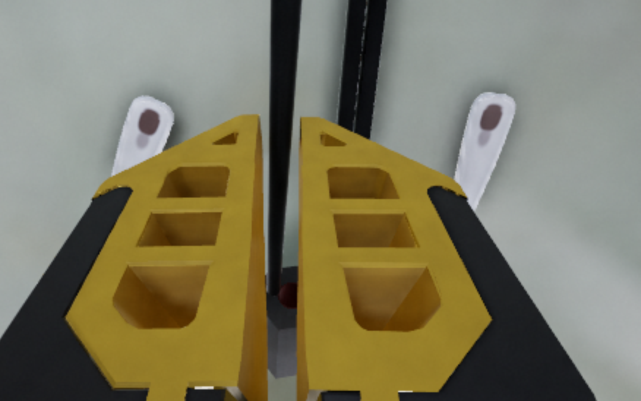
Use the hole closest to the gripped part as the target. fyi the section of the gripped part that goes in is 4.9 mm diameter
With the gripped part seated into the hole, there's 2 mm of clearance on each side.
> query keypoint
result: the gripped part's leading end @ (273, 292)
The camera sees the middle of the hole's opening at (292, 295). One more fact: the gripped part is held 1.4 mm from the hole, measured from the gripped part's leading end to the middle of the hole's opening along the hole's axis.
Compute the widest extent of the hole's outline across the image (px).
27 px
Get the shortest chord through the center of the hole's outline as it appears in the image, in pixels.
24 px
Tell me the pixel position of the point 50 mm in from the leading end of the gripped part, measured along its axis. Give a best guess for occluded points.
(278, 176)
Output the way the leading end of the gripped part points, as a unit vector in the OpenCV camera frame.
[-0.03, 0.77, 0.63]
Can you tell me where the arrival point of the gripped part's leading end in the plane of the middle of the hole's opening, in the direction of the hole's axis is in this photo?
(273, 294)
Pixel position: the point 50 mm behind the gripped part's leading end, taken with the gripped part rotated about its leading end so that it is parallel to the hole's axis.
(277, 190)
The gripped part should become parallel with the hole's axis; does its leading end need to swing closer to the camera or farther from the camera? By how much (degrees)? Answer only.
Farther, 6.1 degrees
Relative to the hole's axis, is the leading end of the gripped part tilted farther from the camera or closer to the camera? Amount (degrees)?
Closer, 6.1 degrees
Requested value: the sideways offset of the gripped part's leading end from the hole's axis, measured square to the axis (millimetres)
6 mm
